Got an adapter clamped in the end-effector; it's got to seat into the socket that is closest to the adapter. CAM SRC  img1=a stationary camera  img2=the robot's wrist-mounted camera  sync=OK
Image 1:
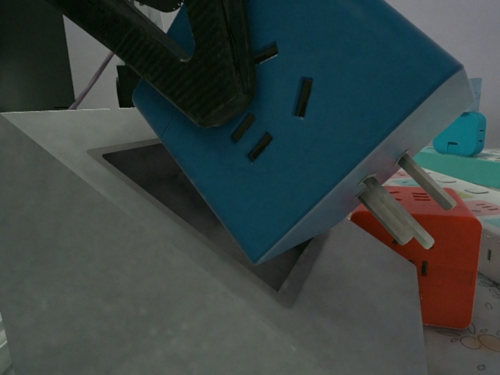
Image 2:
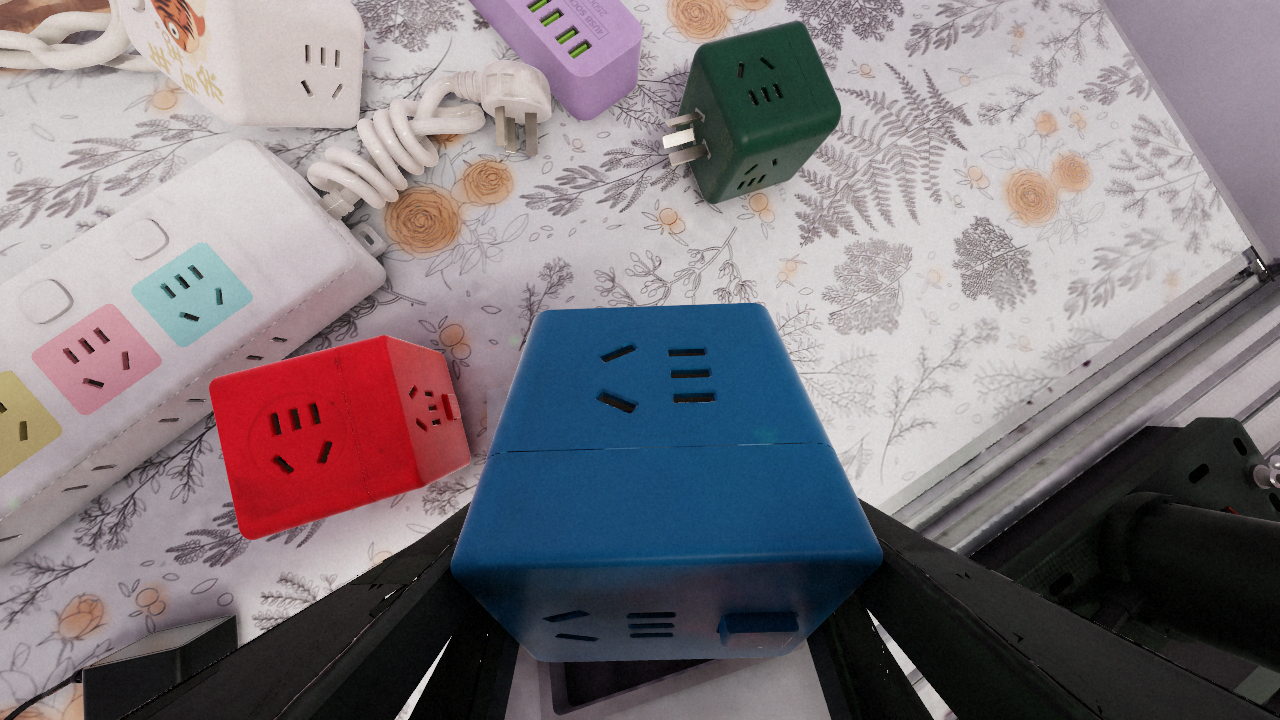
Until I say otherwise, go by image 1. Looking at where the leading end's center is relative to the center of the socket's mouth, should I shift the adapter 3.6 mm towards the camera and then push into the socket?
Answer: No. That move goes the wrong way. Swing the adapter's back end 9° left and 6° away from the camera, pivoting on its leading end. Twist it 13° counterclockwise, as seen from its back end. Move the adapter 3.6 mm away from the camera. Then slide it straight in.

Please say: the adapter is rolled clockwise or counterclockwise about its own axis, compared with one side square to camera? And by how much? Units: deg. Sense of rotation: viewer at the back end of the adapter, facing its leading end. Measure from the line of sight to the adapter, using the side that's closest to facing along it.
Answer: Clockwise, 23°

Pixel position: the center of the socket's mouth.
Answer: (234, 192)

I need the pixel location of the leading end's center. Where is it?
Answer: (243, 172)

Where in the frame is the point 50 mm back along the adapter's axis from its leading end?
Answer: (354, 42)

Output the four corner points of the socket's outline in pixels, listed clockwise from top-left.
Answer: (98, 154), (206, 134), (327, 218), (282, 295)

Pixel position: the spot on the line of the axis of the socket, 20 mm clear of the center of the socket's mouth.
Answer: (262, 144)

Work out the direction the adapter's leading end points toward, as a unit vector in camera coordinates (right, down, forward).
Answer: [-0.59, 0.67, 0.46]

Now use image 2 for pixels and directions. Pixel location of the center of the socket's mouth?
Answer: (645, 545)

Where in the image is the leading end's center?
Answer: (656, 533)

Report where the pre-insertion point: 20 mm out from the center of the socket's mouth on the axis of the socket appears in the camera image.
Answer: (643, 529)

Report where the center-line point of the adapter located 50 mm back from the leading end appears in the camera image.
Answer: (656, 424)

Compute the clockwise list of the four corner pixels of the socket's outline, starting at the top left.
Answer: (533, 476), (707, 430), (792, 636), (553, 717)

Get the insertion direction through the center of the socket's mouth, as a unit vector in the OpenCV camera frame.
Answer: [0.04, 0.62, 0.79]

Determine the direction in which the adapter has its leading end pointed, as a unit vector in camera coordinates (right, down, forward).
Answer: [0.03, 0.75, 0.66]

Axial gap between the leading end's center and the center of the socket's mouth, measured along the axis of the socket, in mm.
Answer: 9.5 mm

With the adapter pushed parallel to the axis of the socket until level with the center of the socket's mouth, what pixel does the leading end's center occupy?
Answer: (657, 541)

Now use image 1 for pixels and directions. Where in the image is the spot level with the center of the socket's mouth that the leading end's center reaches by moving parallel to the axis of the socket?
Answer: (230, 195)
